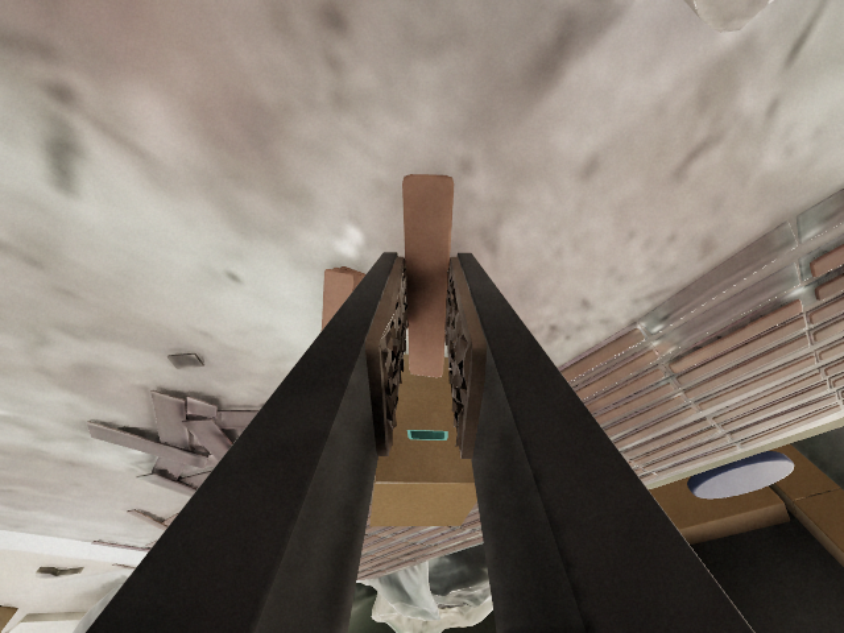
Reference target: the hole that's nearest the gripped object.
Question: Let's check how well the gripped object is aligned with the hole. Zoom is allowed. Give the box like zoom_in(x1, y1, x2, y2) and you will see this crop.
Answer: zoom_in(300, 260, 520, 480)
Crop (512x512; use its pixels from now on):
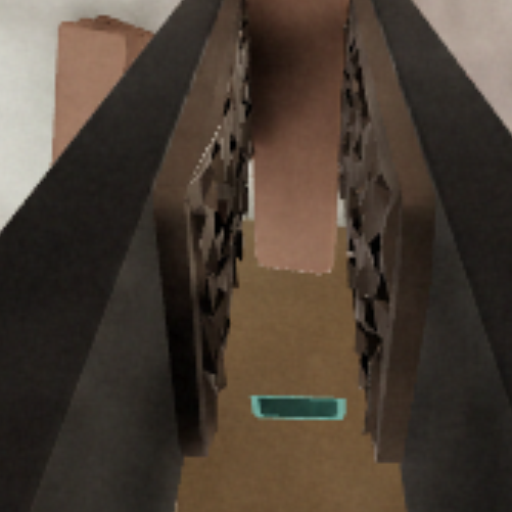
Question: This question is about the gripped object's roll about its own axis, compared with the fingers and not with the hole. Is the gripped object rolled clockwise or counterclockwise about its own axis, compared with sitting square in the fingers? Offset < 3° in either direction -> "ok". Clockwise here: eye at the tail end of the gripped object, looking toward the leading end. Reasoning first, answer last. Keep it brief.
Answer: Across its leading end, its midline runs from (256, 265) to (331, 275)
Square in the fingers, that would run from (256, 269) to (331, 271)
So it's rolled about 8° clockwise
Answer: Clockwise
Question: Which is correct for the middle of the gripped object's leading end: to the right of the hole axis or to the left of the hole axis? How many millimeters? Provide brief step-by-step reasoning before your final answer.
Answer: Leading end at (293, 270), hole at (298, 407)
Gap along the axis ≈ 31.7 mm
Pushed straight in, it lands at (266, 385)
Its miss has a component of 37.1 px left
Scale that way ≈ 5.5 px/mm
Offset = 37.1 / 5.5 = 6.7 mm
Answer: Left, 6.7 mm
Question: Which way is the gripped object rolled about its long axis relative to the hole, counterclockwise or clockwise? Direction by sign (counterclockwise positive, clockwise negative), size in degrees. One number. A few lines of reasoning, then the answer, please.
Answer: Across its leading end, its midline runs from (256, 265) to (331, 275)
Matched to the hole, that would run from (256, 272) to (331, 268)
So it's rolled about 13° clockwise
Answer: -13
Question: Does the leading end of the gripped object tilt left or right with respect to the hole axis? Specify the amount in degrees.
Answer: Right, 9°
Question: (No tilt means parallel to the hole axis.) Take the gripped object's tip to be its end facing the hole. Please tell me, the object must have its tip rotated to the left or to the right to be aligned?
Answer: To the left.
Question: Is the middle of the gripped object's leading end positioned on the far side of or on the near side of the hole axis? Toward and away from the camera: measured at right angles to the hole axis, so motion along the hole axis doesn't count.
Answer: Far side
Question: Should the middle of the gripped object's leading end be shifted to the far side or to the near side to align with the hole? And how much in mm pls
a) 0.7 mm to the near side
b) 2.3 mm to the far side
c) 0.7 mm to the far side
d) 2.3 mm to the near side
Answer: d
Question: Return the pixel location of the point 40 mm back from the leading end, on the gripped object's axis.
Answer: (296, 37)
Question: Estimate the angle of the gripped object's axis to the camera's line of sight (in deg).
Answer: 44°
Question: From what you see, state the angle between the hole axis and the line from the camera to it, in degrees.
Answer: 32°
